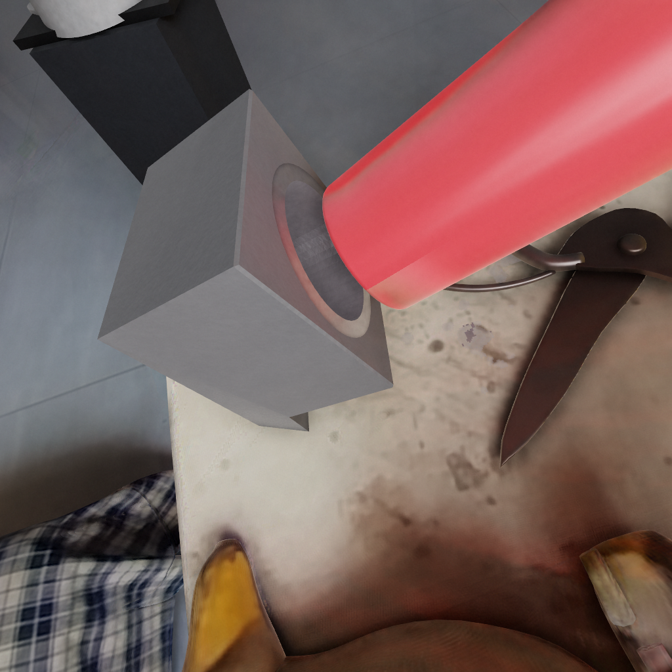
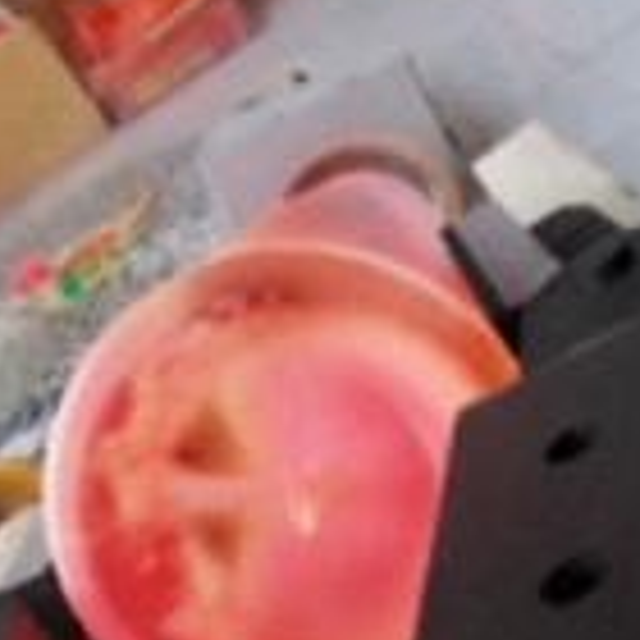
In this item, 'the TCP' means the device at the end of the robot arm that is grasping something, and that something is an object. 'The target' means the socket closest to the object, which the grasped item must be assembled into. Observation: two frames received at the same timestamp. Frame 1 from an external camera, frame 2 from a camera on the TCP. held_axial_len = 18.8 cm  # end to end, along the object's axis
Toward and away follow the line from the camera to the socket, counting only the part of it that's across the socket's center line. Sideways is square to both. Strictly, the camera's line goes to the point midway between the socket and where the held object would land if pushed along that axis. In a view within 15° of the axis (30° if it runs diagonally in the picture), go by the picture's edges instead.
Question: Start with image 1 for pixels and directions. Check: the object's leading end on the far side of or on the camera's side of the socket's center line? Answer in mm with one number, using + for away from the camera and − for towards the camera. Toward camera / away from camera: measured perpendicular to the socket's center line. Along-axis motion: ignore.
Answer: 2
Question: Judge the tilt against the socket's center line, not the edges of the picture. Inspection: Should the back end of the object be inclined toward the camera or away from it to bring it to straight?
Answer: The back end should be inclined 7.3° away from the camera.
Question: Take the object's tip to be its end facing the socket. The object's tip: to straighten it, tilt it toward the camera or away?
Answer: Toward, by 7.3°.
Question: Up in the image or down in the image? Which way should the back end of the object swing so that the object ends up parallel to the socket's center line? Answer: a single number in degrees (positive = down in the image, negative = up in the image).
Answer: 9.3
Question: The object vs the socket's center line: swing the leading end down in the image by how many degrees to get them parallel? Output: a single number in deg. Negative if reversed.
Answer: -9.3
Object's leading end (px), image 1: (369, 248)
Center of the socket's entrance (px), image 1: (329, 251)
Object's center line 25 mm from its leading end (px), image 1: (456, 187)
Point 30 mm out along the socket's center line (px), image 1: (438, 198)
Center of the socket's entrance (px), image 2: (361, 223)
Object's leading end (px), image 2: (365, 250)
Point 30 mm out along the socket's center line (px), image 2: (368, 259)
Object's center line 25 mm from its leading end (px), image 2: (362, 261)
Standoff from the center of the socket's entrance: 10 mm
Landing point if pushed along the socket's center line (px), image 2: (363, 239)
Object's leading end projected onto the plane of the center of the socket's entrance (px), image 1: (337, 263)
